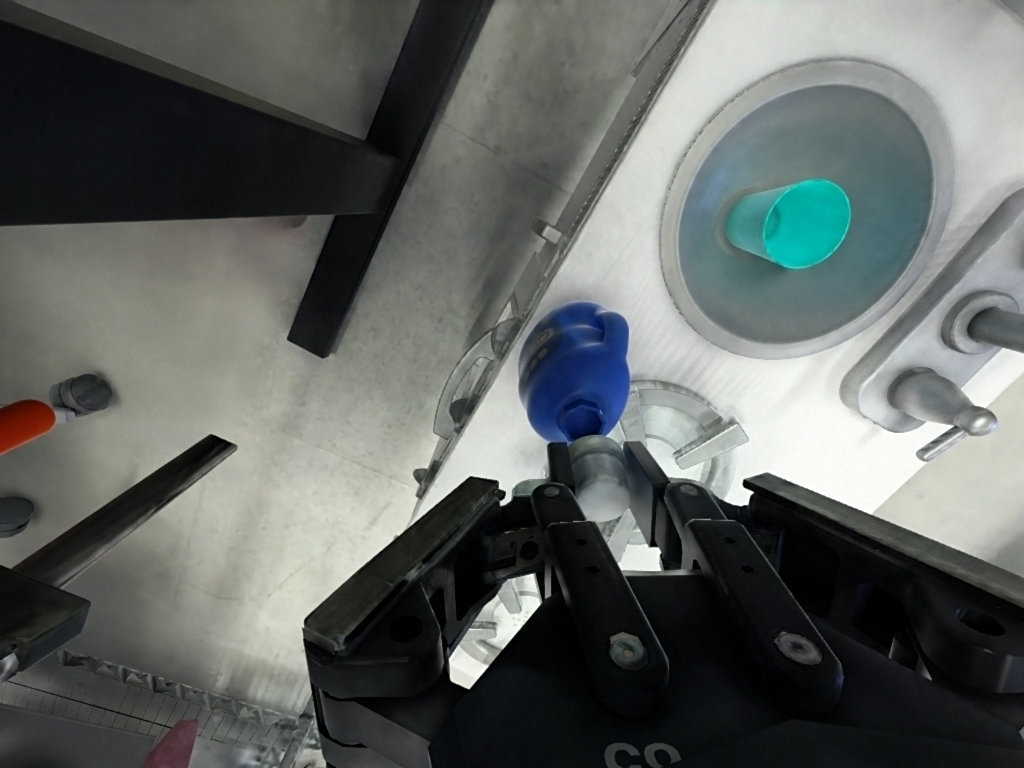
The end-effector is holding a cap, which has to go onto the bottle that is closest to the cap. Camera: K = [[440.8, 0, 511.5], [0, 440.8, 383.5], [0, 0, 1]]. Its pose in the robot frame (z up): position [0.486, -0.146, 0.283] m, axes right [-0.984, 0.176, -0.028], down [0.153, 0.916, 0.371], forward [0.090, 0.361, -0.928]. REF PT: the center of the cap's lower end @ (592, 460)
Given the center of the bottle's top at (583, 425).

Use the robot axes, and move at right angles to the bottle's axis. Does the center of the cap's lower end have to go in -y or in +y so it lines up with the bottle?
-y

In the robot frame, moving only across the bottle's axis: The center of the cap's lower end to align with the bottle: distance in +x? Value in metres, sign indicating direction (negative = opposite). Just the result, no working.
0.000

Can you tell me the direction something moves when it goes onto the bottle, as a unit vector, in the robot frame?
[0.00, 0.00, -1.00]

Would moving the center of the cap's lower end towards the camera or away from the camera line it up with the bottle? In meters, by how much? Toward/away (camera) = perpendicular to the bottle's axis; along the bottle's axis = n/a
Towards, 0.004 m

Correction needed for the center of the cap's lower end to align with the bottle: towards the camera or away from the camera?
Towards

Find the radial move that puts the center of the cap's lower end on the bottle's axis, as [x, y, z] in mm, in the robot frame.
[0.4, -3.8, 0.0]

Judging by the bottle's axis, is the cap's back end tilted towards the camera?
No

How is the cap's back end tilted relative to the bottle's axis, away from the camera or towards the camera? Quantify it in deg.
Away, 5°
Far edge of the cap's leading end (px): (599, 484)
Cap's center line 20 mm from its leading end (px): (601, 495)
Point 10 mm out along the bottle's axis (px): (586, 436)
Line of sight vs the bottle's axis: 28°
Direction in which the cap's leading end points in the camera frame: [0.00, -0.45, 0.90]
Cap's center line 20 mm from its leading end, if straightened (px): (600, 491)
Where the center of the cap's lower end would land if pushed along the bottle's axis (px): (585, 432)
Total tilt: 5°
